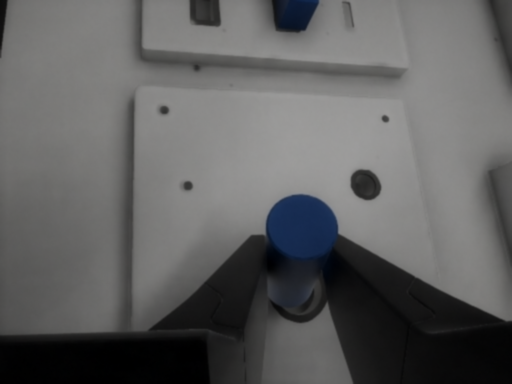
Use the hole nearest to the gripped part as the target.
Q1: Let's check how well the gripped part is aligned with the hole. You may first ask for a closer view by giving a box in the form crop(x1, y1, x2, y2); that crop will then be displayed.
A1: crop(200, 124, 460, 384)
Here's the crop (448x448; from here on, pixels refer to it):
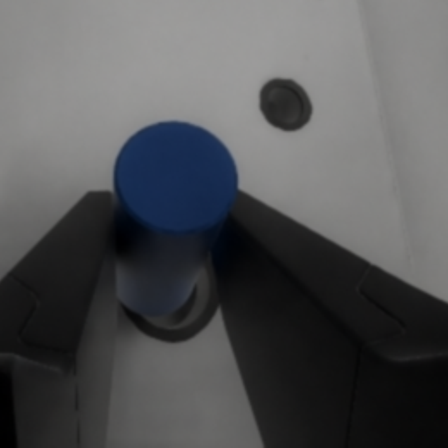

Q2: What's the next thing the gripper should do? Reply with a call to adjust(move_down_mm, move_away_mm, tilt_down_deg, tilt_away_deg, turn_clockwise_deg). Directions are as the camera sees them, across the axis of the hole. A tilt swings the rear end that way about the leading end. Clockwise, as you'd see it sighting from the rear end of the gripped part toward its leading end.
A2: adjust(2.6, 4.6, 13, 11, 0)
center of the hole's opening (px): (170, 284)
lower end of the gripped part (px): (152, 274)
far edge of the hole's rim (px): (209, 276)
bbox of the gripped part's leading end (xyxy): [110, 234, 194, 317]
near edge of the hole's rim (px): (129, 293)
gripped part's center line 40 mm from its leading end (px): (168, 200)
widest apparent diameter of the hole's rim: 89 px
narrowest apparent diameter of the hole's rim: 80 px
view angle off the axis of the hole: 19°
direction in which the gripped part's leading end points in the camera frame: [0.01, 0.47, 0.88]
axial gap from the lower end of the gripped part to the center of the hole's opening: 4.2 mm
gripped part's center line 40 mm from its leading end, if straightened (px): (236, 253)
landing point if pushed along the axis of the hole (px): (146, 276)
